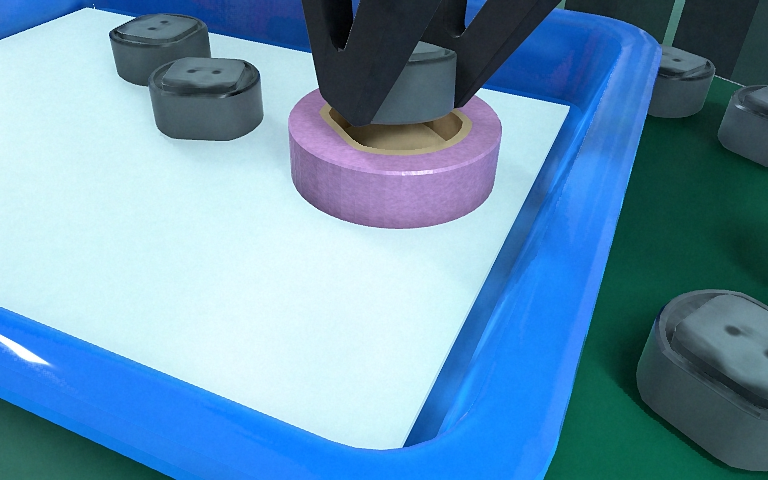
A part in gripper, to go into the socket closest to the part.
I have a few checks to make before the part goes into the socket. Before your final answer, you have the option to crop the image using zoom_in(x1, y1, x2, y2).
zoom_in(260, 0, 520, 260)
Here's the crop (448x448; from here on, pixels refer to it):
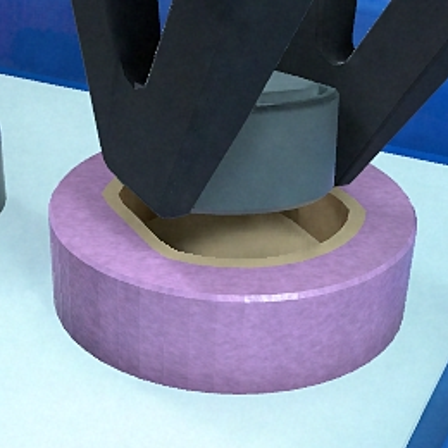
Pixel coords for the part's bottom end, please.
(224, 189)
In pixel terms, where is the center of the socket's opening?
(233, 202)
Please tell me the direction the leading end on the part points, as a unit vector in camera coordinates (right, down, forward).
[-0.01, 0.90, 0.43]
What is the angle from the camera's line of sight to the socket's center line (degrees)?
64
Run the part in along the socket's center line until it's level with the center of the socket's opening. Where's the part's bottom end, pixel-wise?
(223, 215)
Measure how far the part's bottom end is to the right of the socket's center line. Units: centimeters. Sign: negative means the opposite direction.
-0.1
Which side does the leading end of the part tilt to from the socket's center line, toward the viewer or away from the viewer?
toward
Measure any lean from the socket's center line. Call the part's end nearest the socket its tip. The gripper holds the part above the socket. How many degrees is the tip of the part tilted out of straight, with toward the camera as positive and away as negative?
+11°
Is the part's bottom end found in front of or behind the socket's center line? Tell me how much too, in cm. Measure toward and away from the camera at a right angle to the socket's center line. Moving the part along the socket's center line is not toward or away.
0.4 cm in front
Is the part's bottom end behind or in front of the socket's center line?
in front
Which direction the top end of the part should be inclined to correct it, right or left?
It should be inclined to the right.
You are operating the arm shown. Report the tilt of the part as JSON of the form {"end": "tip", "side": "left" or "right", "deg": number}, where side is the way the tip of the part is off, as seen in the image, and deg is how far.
{"end": "tip", "side": "right", "deg": 2}
